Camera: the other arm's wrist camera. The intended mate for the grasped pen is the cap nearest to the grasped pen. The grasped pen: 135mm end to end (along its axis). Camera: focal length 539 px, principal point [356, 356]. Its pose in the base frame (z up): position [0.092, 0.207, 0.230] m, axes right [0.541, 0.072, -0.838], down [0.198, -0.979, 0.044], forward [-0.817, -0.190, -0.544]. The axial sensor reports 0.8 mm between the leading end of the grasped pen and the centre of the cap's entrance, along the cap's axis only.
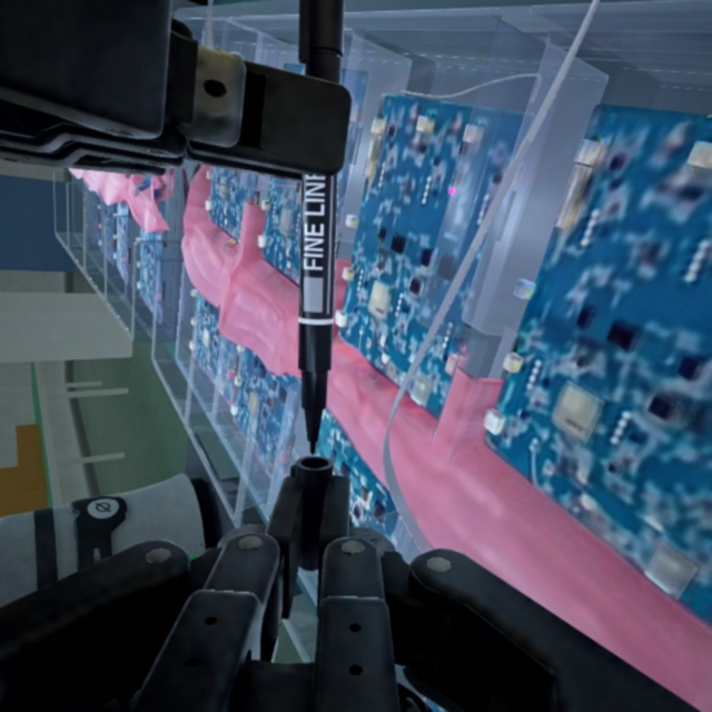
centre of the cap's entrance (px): [314, 463]
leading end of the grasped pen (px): [312, 454]
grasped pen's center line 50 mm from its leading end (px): [317, 286]
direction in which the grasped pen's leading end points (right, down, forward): [-0.04, 0.98, 0.21]
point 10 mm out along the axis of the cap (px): [315, 430]
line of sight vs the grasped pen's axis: 67°
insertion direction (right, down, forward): [-0.04, 0.98, 0.21]
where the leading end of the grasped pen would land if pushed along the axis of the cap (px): [312, 457]
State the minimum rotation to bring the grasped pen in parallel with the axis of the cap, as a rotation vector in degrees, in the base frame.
[0, 0, 0]
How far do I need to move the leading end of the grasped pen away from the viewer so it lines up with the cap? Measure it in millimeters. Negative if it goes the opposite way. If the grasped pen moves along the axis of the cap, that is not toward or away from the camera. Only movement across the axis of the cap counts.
-4.4
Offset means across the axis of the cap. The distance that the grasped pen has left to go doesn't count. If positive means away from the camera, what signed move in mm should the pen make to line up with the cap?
-4.4 mm
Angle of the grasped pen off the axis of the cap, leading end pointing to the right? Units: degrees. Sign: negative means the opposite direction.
0
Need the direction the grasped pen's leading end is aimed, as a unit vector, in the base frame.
[0.00, -1.00, -0.03]
